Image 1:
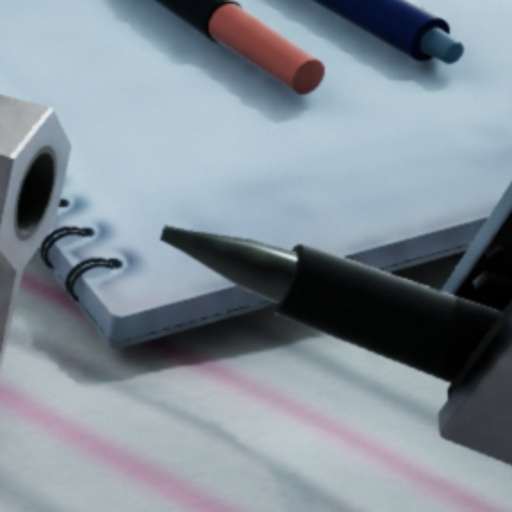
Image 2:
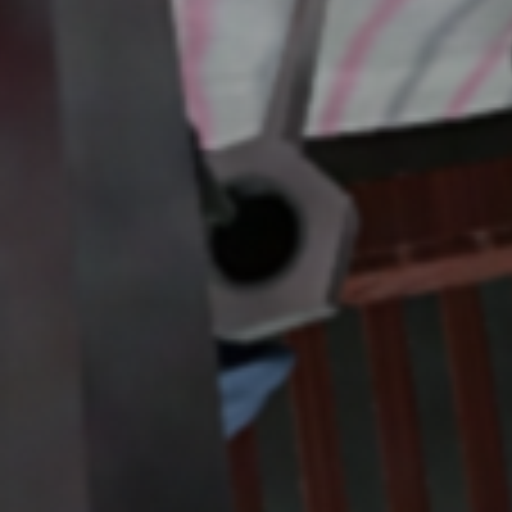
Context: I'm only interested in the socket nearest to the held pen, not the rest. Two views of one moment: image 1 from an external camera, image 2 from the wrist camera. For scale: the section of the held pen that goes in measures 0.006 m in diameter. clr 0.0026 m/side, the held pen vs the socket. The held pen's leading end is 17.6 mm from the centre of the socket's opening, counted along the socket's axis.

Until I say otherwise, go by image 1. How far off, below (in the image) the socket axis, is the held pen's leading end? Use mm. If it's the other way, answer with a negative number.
+0.2
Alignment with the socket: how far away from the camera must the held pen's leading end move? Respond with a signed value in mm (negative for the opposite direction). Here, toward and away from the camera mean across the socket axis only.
-0.2
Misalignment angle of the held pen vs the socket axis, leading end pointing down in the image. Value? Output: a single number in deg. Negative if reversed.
-3.8
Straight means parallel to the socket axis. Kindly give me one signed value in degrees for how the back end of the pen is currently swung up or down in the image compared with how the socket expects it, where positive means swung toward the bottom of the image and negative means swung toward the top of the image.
+3.8°
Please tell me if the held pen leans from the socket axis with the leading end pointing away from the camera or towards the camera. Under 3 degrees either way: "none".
towards
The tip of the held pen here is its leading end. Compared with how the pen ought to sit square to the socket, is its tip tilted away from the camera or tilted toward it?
Toward it
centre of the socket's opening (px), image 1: (35, 193)
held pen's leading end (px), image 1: (162, 232)
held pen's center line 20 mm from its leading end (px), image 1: (317, 289)
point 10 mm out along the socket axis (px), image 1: (106, 214)
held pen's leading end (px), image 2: (225, 214)
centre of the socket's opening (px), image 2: (247, 233)
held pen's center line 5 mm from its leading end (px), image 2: (205, 199)
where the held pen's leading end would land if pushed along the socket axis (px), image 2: (247, 230)
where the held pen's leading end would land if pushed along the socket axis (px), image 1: (35, 195)
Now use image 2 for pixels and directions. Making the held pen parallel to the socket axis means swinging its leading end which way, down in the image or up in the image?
up
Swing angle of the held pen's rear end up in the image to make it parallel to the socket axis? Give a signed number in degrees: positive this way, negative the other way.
-12.8
